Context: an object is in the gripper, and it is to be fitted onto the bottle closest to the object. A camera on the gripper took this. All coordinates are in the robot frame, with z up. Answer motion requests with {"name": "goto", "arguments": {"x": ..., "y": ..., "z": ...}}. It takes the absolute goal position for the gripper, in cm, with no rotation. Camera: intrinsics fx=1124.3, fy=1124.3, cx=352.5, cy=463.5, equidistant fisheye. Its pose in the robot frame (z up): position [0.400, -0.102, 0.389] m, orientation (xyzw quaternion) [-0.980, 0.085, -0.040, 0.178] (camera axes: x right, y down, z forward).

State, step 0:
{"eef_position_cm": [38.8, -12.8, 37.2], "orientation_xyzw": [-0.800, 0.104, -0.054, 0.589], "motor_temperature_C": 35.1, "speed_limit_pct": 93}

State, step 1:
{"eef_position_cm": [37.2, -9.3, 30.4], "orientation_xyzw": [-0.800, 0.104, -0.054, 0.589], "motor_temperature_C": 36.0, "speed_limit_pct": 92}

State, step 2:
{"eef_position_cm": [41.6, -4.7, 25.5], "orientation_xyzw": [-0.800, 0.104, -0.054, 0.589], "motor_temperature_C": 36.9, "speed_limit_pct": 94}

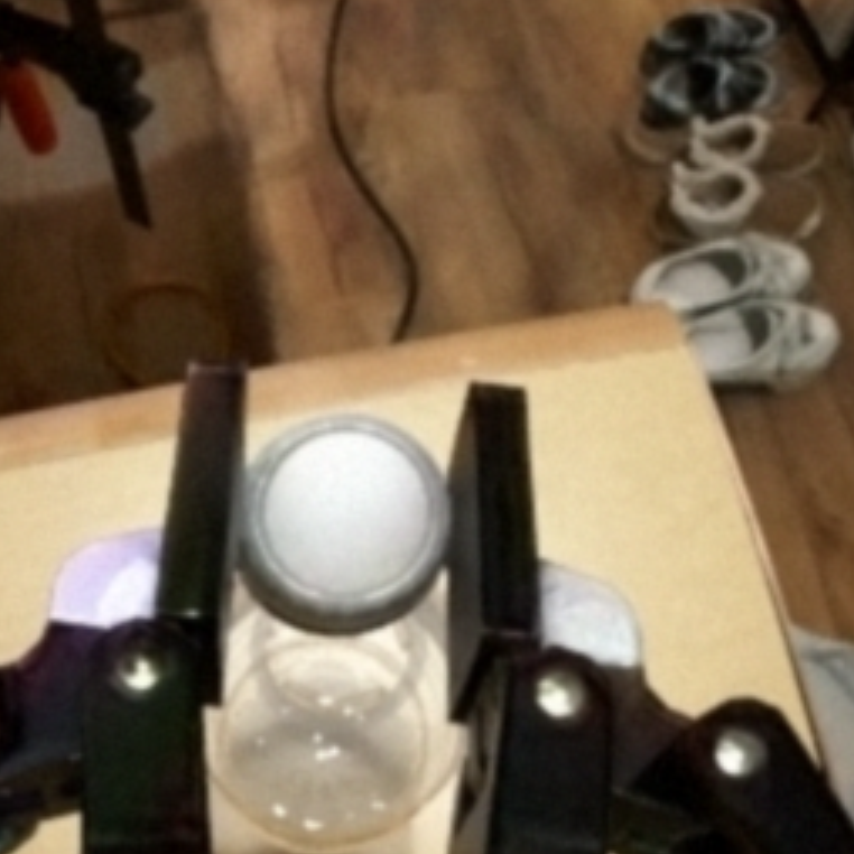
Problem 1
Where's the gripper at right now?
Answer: [41.6, -4.7, 25.5]
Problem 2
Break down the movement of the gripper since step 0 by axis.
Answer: [2.8, 8.1, -11.7]
